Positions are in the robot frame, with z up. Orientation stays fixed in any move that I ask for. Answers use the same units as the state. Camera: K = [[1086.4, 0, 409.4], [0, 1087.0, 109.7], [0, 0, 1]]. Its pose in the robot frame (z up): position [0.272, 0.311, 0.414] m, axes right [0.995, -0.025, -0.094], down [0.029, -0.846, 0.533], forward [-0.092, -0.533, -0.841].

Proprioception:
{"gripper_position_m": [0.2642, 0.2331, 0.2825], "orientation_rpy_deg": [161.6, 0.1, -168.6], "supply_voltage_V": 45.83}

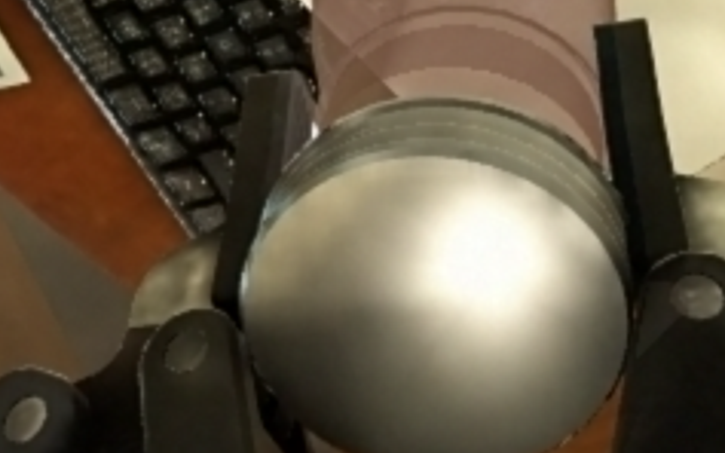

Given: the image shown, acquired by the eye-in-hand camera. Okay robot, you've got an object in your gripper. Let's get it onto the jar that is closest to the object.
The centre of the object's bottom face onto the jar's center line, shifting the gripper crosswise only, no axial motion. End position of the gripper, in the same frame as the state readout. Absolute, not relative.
[0.2643, 0.2348, 0.2825]
